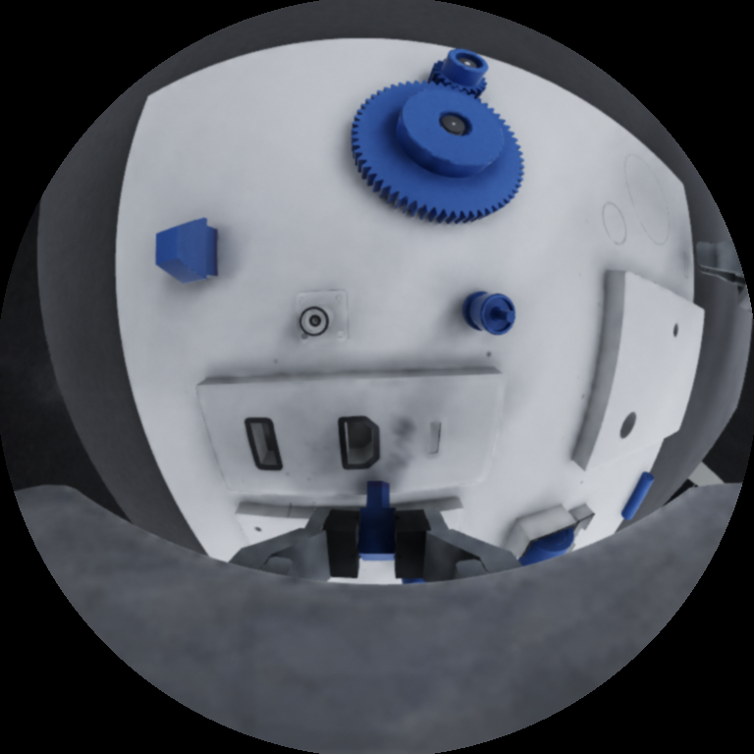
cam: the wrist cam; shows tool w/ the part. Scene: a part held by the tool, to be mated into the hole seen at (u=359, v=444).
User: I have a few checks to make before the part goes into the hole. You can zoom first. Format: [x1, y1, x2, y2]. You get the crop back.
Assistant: [300, 410, 530, 640]
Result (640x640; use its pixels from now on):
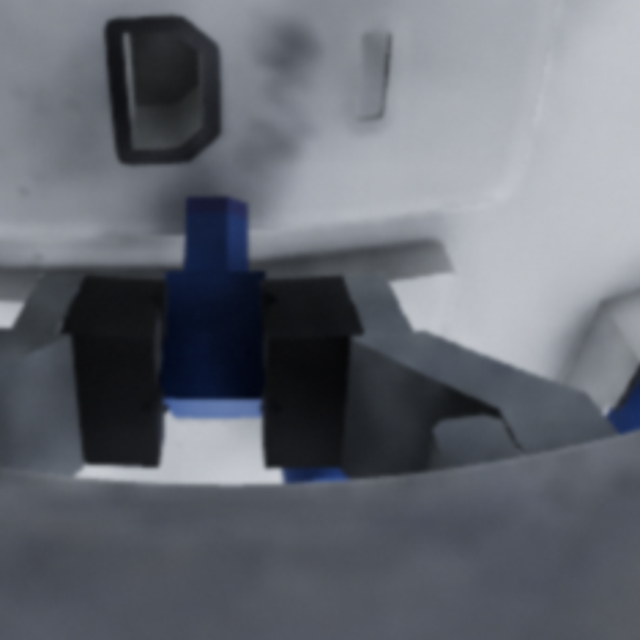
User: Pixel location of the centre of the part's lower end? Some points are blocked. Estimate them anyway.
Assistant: [219, 220]
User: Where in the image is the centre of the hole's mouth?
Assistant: [164, 94]
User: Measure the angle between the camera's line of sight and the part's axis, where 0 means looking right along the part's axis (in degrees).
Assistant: 69°
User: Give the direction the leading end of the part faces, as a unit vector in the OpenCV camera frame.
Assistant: [0.01, -0.69, 0.72]
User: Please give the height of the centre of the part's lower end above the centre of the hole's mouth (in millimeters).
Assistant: 4.2 mm
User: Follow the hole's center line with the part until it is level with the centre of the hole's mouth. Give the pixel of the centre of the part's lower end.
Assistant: [216, 201]
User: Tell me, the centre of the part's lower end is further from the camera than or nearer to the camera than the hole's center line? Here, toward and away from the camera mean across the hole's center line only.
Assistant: further
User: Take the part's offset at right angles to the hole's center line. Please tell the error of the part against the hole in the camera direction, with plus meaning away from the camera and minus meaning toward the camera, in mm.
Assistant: +19.2 mm
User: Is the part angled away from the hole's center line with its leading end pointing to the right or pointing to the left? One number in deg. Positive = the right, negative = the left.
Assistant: +5
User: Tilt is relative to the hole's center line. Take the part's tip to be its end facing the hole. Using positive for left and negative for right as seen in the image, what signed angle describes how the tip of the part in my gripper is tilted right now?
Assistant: -5°
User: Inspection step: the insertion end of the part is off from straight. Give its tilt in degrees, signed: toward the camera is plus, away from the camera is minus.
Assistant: 26°
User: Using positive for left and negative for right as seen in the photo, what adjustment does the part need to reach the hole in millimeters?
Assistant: +6.0 mm
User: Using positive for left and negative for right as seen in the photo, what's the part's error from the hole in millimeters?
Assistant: -6.0 mm
